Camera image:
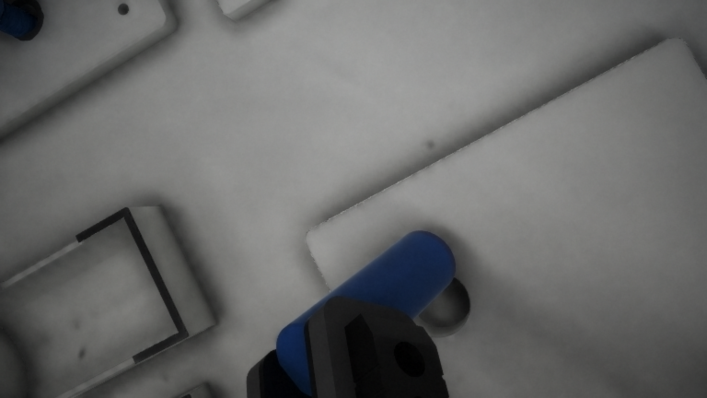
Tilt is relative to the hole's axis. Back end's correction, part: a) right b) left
a
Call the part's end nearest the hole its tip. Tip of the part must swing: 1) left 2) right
1
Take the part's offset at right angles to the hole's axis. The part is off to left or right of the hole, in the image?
Left
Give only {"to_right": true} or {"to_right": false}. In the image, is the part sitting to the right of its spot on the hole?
{"to_right": false}
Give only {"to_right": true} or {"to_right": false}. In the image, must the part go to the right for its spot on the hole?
{"to_right": true}
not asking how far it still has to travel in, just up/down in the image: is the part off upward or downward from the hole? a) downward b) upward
b
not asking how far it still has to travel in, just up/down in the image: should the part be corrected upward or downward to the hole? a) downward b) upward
a
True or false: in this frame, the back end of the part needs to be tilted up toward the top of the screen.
True
